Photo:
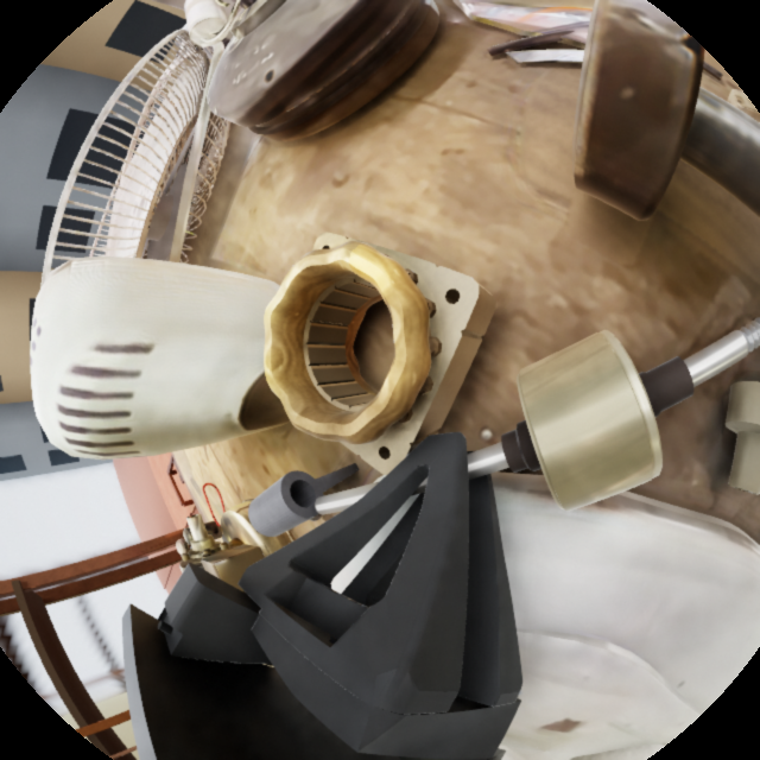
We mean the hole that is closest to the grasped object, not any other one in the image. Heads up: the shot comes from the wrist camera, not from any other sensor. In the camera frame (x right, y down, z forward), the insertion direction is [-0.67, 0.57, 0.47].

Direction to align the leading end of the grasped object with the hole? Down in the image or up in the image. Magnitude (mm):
up, 8 mm
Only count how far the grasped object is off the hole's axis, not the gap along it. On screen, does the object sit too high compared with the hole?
No
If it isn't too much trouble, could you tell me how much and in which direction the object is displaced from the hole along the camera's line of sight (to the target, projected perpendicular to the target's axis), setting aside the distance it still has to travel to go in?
3 mm away from the camera
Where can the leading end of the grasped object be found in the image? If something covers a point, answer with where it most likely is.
(320, 506)
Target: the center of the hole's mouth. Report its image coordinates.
(303, 493)
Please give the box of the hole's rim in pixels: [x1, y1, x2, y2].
[290, 479, 315, 507]
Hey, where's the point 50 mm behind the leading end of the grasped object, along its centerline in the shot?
(416, 482)
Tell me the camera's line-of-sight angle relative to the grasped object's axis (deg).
41°
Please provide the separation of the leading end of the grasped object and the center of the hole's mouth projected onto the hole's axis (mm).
1 mm
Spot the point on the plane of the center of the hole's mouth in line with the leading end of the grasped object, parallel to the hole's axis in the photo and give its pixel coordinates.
(318, 507)
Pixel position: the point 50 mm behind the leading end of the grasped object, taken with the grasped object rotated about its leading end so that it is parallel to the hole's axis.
(403, 456)
